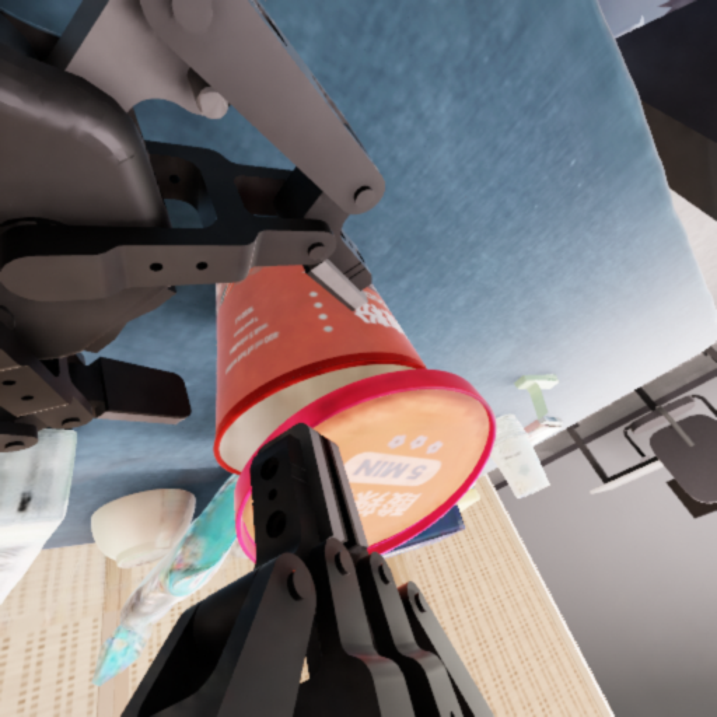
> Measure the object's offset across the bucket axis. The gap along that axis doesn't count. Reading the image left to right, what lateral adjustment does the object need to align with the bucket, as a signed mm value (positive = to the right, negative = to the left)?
-10.3 mm

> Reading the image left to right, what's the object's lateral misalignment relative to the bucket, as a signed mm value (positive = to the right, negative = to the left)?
+10.3 mm

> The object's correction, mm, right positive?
-10.3 mm

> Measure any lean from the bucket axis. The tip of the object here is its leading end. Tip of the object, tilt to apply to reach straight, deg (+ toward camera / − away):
14.0°

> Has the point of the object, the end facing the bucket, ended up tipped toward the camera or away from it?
Away from it

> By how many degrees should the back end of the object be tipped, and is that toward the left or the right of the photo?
3.5°, toward the left.

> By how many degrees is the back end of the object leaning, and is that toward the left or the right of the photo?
3.5°, toward the right.
